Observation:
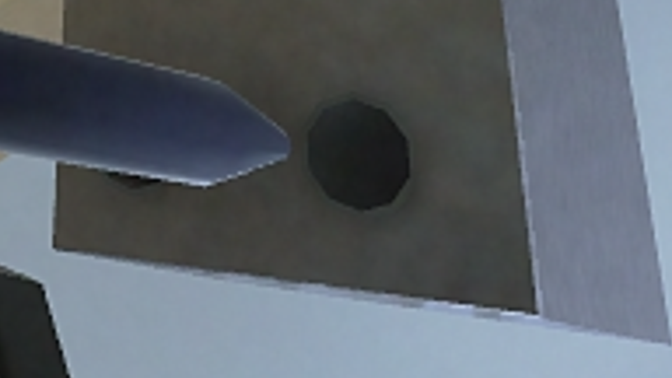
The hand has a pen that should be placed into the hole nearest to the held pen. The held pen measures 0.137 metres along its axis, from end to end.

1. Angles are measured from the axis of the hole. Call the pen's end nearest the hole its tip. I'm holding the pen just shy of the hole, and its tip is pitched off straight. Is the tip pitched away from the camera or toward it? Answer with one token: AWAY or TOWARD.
TOWARD
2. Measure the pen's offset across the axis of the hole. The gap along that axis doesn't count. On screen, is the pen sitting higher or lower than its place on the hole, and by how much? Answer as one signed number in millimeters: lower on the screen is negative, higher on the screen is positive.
-1.9 mm
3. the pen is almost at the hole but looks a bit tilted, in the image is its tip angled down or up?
its tip is angled up.
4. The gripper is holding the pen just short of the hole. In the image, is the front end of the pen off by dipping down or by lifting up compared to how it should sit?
up
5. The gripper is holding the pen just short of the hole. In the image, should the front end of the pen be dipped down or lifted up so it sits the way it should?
down
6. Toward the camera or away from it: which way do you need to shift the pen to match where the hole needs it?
Toward
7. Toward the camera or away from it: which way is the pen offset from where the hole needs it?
Away
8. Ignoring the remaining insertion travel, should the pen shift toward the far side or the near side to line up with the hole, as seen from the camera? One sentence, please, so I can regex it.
It should shift toward the near side.
